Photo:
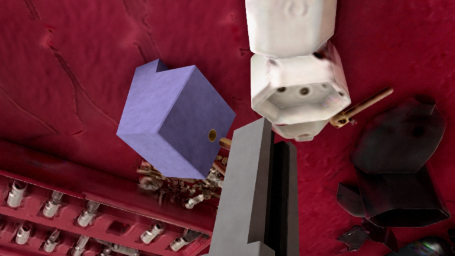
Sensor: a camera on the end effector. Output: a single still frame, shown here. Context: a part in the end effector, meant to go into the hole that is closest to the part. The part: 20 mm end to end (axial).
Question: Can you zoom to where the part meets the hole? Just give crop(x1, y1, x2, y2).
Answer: crop(160, 80, 260, 180)
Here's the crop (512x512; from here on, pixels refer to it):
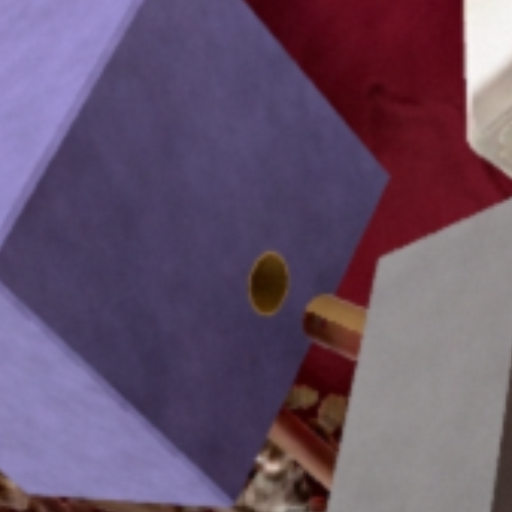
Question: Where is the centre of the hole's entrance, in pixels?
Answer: (268, 283)
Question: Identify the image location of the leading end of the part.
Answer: (315, 314)
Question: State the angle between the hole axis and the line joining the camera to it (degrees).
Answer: 47
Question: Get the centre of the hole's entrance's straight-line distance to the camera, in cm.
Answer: 16.2 cm
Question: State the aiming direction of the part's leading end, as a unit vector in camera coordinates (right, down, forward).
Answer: [-0.57, -0.24, 0.79]
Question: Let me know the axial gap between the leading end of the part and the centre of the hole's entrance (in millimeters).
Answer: 6.9
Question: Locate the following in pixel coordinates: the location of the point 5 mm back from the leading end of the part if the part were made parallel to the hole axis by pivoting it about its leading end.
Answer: (365, 313)
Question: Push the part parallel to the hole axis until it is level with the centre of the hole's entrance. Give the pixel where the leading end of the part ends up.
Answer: (249, 315)
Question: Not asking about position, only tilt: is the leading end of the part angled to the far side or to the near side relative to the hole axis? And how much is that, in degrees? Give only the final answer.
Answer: 13° to the far side
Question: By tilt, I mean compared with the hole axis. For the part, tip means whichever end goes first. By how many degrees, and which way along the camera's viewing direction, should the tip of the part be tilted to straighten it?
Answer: 13° toward the camera
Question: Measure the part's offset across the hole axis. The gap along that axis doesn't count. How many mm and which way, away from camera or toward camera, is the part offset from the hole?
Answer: 2.3 mm toward the camera.
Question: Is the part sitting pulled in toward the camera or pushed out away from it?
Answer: Pulled in toward the camera, 2.3 mm.
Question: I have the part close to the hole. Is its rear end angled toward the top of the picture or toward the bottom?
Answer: Bottom
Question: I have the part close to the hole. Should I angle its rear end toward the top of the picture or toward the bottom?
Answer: Top
